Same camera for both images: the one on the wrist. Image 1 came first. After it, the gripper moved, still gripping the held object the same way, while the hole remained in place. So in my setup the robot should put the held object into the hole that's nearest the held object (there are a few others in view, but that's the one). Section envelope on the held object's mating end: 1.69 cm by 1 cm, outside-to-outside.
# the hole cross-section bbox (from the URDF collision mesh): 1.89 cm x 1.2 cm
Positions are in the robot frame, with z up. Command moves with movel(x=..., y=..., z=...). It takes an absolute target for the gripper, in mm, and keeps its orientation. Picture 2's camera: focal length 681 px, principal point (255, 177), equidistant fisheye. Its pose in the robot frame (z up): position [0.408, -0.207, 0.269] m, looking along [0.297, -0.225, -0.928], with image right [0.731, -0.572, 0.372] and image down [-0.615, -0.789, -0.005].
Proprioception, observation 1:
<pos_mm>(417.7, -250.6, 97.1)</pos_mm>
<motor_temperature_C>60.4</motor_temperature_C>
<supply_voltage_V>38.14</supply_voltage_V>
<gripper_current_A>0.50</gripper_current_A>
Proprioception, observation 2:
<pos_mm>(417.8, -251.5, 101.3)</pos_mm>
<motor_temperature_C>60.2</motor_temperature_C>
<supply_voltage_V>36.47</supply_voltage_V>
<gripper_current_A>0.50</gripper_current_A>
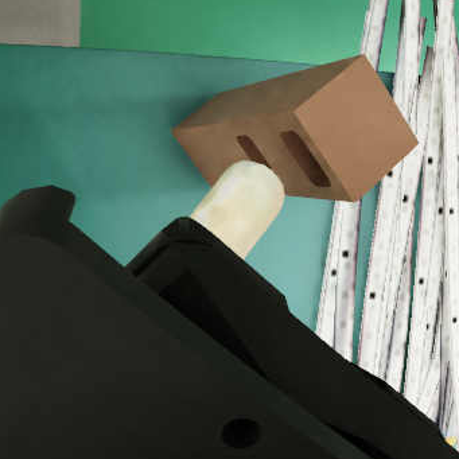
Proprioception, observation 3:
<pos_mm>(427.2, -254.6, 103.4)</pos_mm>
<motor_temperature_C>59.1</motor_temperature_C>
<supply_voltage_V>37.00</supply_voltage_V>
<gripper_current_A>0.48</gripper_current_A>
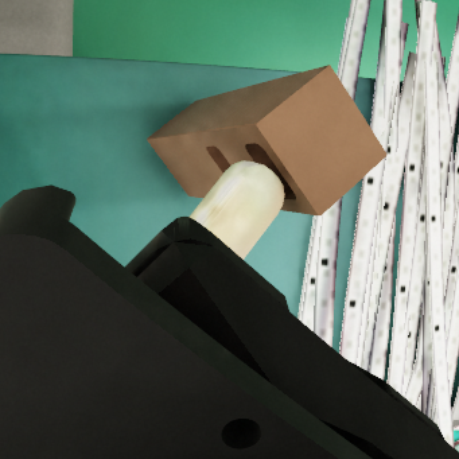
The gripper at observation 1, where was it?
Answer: (417.7, -250.6, 97.1)
